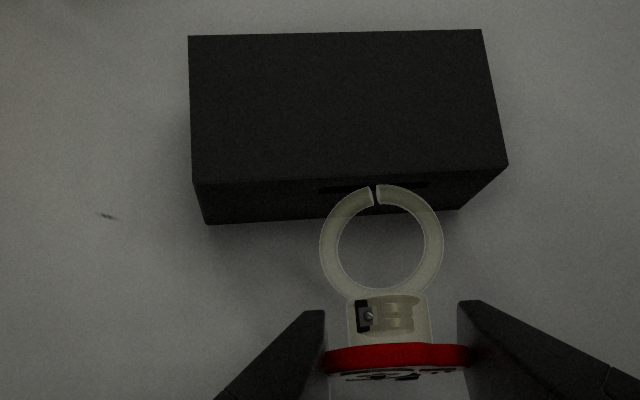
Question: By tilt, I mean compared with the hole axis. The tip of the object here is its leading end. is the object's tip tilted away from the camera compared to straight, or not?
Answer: yes
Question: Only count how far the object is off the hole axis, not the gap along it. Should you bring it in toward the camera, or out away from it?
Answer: Out away from it
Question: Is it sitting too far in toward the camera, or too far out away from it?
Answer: Too far in toward the camera
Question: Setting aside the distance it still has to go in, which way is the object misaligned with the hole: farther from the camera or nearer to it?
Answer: Nearer
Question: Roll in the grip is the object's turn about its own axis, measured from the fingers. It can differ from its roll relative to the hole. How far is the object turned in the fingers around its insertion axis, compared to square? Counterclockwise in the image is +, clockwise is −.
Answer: 13.9°
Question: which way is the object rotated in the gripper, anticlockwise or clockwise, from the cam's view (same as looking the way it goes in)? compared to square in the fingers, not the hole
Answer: anticlockwise
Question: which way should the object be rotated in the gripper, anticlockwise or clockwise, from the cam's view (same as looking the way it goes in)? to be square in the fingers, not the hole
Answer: clockwise
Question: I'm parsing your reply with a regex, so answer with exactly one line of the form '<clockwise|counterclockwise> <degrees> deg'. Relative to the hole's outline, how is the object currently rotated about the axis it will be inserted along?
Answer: counterclockwise 22.7 deg
